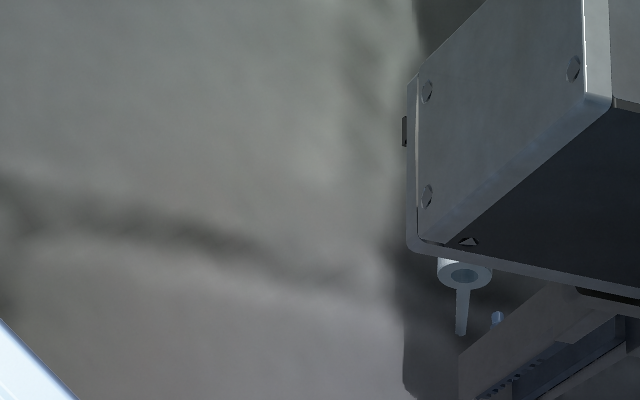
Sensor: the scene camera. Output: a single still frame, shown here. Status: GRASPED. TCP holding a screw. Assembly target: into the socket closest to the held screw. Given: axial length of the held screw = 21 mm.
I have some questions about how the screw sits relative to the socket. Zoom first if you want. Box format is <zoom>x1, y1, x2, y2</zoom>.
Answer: <zoom>440, 220, 580, 360</zoom>
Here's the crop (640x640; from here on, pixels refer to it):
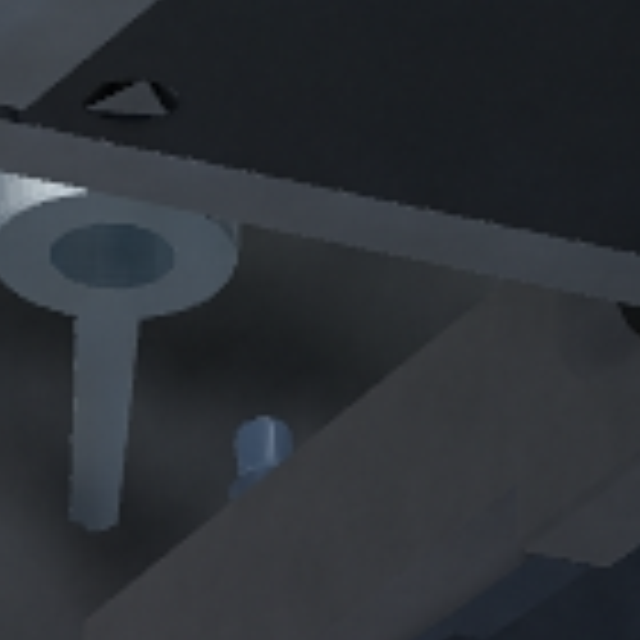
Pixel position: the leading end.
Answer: (261, 416)
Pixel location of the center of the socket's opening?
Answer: (112, 256)
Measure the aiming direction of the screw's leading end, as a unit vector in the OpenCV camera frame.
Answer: [-0.03, -0.74, 0.67]
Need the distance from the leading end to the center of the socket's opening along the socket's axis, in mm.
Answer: 9.6
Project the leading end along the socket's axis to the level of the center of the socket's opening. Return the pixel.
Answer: (264, 280)
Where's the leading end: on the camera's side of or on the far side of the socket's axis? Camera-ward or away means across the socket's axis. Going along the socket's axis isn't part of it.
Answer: far side
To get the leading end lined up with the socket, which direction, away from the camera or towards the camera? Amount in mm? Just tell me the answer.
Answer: 2.3 mm towards
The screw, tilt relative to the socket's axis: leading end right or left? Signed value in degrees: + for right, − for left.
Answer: -5
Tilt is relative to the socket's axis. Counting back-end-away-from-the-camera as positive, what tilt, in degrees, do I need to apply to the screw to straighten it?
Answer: 9 degrees
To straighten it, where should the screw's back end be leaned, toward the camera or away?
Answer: It should be leaned away from the camera.
